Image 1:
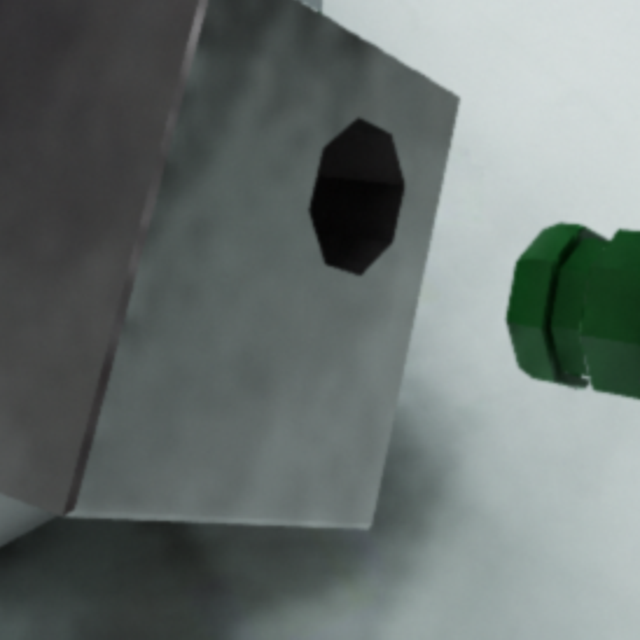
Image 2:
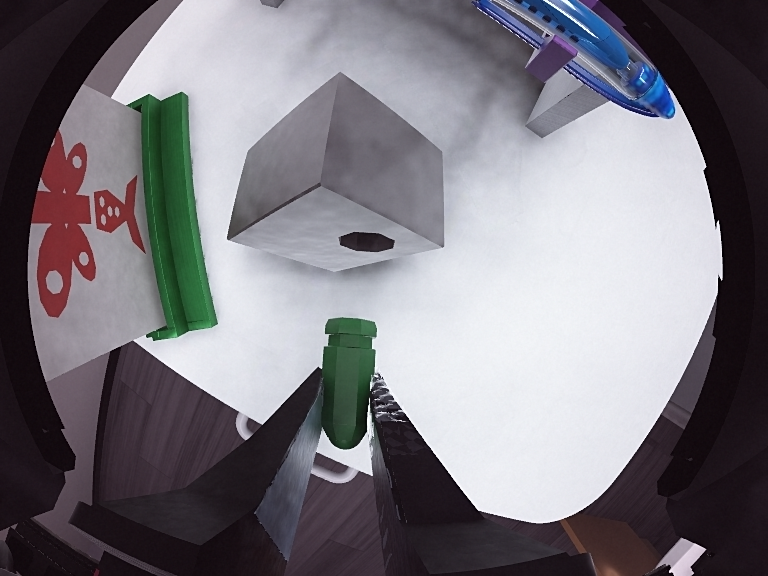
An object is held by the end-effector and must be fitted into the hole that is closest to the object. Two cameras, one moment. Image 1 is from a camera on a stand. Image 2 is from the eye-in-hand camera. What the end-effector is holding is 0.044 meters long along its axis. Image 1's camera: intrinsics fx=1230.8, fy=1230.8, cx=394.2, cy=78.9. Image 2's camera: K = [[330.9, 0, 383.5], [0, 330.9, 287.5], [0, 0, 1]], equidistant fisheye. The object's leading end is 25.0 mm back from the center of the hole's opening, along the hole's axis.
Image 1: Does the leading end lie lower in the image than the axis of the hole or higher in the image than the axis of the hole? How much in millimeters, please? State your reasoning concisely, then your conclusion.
Leading end at [541, 302], hole at [359, 197]
Gap along the axis ≈ 25.0 mm
Pushed straight in, it lands at [361, 272]
Its miss has a component of 74.2 px toward the bottom of the picture
Scale that way ≈ 8.23 px/mm
Offset = 74.2 / 8.23 = 9.0 mm
=> Lower, 9.0 mm
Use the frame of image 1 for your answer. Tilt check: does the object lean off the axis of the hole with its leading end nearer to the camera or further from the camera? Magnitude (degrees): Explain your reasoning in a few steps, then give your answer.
Leading end at [541, 302]
10 mm back along its center line: [624, 314]
If it were straight, that would be at [624, 315]
The difference has a component of 0.5 px nearer to the camera
At about 3.84 px/mm, that's 0.5 / 3.84 = 0.1 mm
Its rear end leans asin(0.1 / 10) = 1° that way, so its leading end points further from the camera
=> Further, 1°
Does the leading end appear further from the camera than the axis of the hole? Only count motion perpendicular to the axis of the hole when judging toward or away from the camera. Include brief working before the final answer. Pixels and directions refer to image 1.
Image 1: leading end at [541, 302], hole at [359, 197]
Image 2: leading end at [352, 321], hole at [366, 242]
Let g be the gap along the axis, d the offset away from image 1's camera, and s the offset downward in image 1
s ≈ 9.0 mm
In image 1 it looks 21.5 mm out along the axis: 0.81 g + 0.59 d - 0.02 s = 21.5
In image 2 it looks -3.2 mm across the axis (right is positive): 0.81 d - 0.59 s = -3.2
Solving: g = 24.9 mm, d = 2.6 mm
=> Yes
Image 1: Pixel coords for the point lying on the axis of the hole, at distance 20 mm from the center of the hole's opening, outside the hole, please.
[501, 214]
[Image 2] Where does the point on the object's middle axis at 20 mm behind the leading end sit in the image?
[348, 380]
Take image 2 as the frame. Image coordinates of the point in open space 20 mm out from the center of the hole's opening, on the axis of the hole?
[362, 302]
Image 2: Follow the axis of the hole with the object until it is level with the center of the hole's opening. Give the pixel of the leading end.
[357, 250]
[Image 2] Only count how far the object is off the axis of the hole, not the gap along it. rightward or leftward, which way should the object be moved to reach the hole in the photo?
rightward
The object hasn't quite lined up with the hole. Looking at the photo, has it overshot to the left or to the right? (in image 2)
It has overshot to the left.
